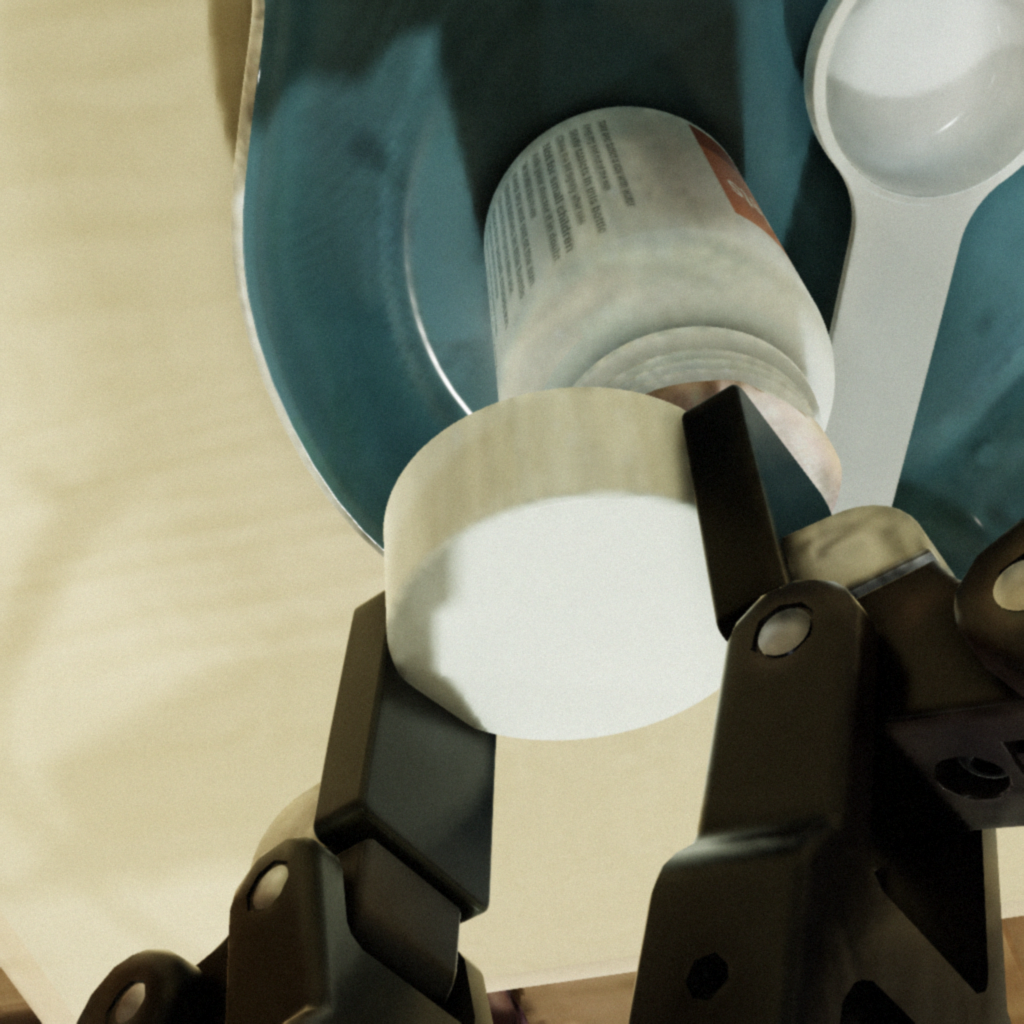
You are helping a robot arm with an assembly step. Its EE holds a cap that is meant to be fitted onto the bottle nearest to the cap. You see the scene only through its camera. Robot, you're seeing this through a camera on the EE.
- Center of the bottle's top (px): (700, 498)
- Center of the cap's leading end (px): (564, 525)
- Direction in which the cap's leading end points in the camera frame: [-0.09, -0.71, 0.70]
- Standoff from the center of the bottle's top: 11.3 mm
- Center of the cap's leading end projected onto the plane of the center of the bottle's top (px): (556, 472)
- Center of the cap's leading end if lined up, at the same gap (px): (716, 551)

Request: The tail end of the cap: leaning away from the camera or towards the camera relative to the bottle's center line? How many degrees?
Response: Away, 9°

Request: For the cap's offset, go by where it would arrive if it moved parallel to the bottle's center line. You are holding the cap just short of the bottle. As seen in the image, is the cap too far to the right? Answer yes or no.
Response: No

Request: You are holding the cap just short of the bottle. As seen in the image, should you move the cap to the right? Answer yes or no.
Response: Yes

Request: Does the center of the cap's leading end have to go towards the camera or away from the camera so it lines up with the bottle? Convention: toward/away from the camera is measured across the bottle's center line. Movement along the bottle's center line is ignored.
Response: Away

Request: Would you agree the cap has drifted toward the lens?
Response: Yes
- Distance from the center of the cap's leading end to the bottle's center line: 19.8 mm
